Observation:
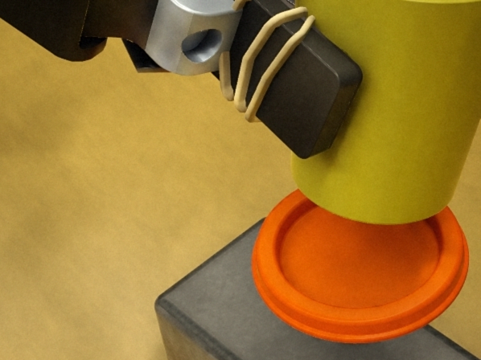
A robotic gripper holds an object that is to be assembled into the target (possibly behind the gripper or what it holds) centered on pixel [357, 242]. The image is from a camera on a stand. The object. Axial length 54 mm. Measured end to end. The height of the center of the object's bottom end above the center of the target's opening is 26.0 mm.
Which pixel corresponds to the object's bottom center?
x=371, y=177
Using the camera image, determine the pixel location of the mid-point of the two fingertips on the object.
x=422, y=92
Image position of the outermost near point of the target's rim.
x=360, y=306
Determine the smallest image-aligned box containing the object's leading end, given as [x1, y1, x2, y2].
[289, 132, 454, 226]
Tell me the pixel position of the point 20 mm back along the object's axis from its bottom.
x=386, y=99
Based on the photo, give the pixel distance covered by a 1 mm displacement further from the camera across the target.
3.1
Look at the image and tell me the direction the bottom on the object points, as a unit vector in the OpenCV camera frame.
[-0.05, 0.79, 0.61]
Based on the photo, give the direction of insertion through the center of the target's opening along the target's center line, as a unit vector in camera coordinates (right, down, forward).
[0.15, 0.68, 0.72]
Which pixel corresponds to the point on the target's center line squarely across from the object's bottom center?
x=352, y=164
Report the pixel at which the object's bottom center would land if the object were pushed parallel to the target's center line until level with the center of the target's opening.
x=375, y=255
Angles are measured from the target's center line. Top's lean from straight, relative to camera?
10° away from the camera.
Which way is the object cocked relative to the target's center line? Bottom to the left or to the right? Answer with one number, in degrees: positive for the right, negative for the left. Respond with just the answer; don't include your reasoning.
-11
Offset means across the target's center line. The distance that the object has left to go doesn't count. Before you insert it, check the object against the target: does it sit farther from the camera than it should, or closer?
Closer
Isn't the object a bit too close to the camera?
Yes
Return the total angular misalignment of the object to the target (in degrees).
14°
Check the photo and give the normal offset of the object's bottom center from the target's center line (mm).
6.0 mm
